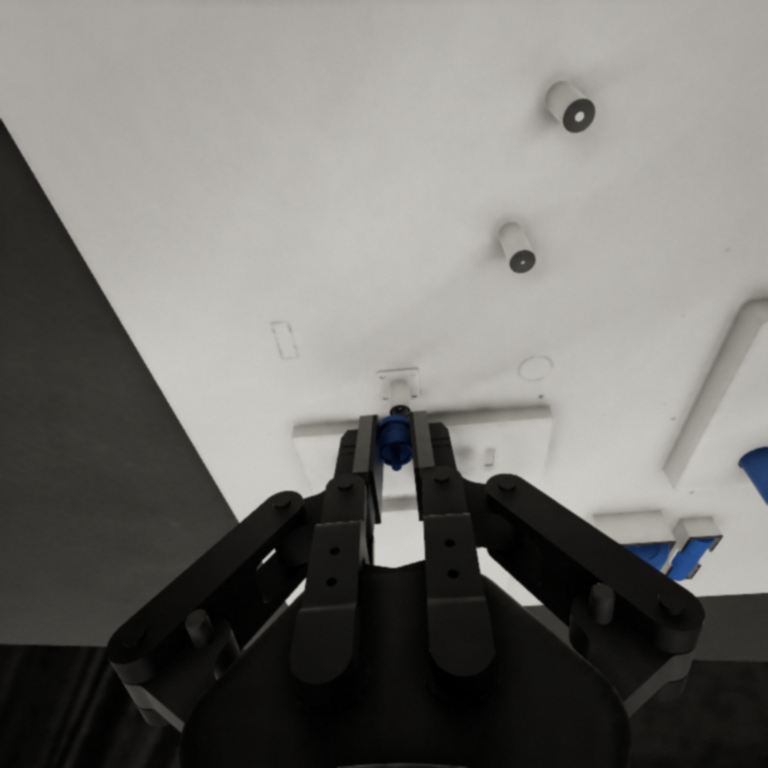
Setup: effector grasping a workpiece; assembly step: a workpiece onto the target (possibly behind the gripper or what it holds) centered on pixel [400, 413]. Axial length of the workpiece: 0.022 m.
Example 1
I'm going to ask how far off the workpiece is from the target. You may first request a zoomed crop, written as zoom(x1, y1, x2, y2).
zoom(310, 370, 440, 500)
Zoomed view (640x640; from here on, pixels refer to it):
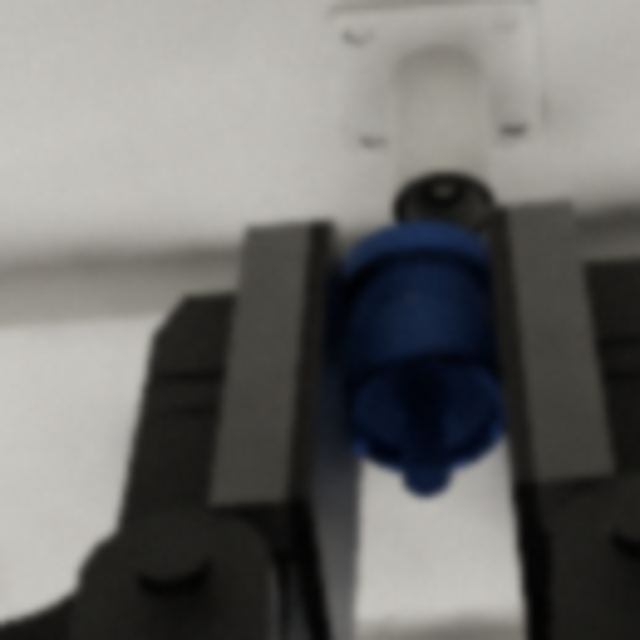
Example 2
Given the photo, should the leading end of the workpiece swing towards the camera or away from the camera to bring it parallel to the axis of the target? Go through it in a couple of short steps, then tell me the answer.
If it were straight, the workpiece would be seen about 49° from end-on
It's seen about 40° from end-on
Its rear end leans 49 - 40 = 9° towards the camera, so its leading end points away from the camera
Final answer: towards
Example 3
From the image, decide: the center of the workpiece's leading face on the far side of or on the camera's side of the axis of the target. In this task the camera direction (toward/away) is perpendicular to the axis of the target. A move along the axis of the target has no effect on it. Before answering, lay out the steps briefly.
Leading end at (420, 286), target at (444, 212)
Gap along the axis ≈ 5.2 mm
Pushed straight on, it lands at (418, 238)
Its miss has a component of 24.7 px away from the camera
Scale that way ≈ 8.3 px/mm
Offset = 24.7 / 8.3 = 3.0 mm
Final answer: far side
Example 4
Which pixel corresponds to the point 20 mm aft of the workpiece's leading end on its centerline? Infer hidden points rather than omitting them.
(427, 462)
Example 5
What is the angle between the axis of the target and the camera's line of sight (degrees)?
47 degrees
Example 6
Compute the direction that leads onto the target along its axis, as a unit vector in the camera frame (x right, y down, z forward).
[-0.01, -0.69, 0.72]
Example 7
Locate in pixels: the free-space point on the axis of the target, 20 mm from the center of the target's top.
(454, 408)
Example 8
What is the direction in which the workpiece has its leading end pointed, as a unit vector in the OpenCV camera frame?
[-0.01, -0.57, 0.82]
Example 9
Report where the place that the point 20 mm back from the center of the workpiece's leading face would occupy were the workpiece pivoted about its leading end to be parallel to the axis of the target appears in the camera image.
(428, 490)
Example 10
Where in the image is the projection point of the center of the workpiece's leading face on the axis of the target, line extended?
(447, 260)
